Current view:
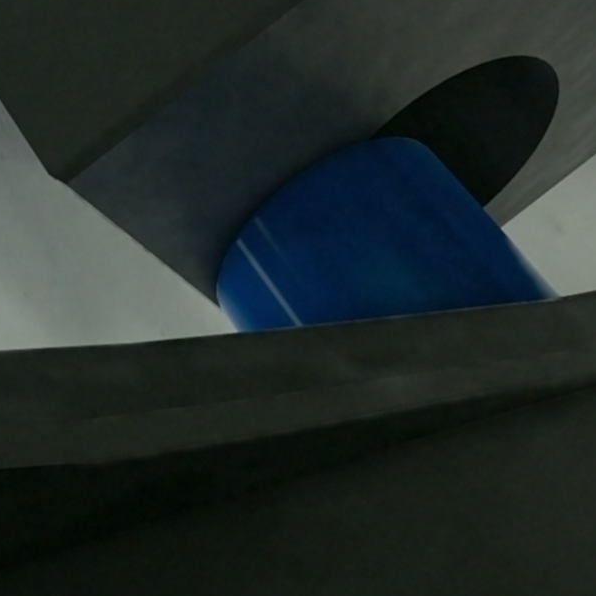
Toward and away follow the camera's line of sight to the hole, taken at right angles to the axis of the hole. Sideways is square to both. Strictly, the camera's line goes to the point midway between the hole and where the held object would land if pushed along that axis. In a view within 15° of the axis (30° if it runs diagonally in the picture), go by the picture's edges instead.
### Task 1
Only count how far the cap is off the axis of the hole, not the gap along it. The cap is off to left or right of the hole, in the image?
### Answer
Left

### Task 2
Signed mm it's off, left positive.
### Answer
6.9 mm

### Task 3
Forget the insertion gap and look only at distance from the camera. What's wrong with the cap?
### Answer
Too close to the camera.

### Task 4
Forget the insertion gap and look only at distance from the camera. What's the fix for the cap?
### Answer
Move it away from the camera.

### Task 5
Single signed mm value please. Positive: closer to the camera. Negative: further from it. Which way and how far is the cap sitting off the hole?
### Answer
3.3
